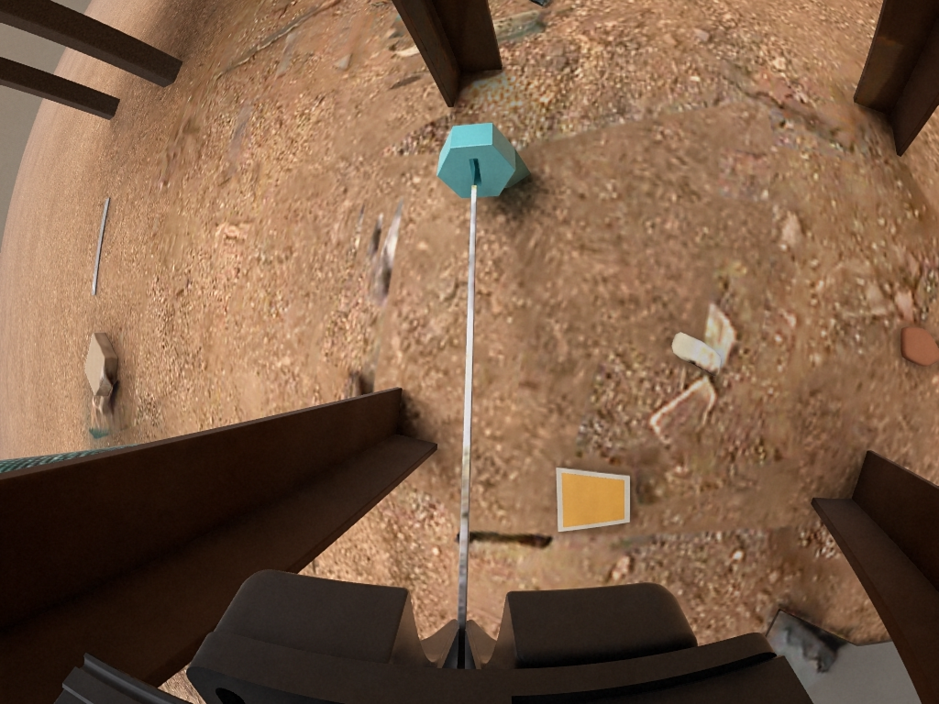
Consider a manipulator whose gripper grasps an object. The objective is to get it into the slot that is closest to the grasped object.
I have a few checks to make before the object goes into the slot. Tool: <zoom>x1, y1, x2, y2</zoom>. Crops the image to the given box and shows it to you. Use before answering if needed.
<zoom>400, 140, 580, 320</zoom>
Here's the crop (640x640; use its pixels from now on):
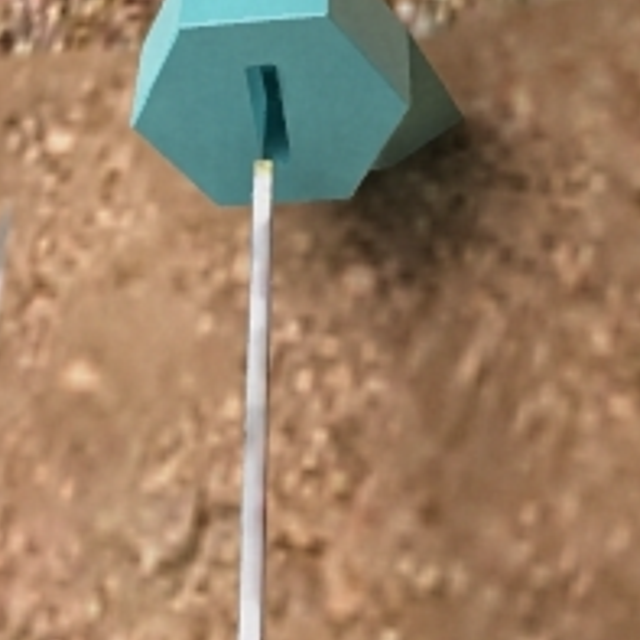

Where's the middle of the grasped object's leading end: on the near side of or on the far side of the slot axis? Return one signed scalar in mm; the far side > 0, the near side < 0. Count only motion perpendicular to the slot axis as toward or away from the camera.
+11.4

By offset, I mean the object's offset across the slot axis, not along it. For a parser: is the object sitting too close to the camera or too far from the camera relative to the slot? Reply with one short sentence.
It is too far from the camera.

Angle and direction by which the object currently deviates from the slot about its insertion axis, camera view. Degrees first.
7° clockwise

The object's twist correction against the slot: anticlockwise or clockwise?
The twist correction is anticlockwise.

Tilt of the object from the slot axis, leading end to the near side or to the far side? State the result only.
Far side

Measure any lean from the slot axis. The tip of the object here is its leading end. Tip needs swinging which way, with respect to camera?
Toward the camera.

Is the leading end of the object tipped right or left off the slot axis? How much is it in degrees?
Left, 1°

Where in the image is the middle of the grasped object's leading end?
(263, 205)

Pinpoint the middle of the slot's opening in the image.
(269, 116)

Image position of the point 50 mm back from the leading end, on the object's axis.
(257, 448)

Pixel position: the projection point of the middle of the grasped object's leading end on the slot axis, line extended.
(267, 151)

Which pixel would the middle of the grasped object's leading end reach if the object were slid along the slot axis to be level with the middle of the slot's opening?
(265, 169)
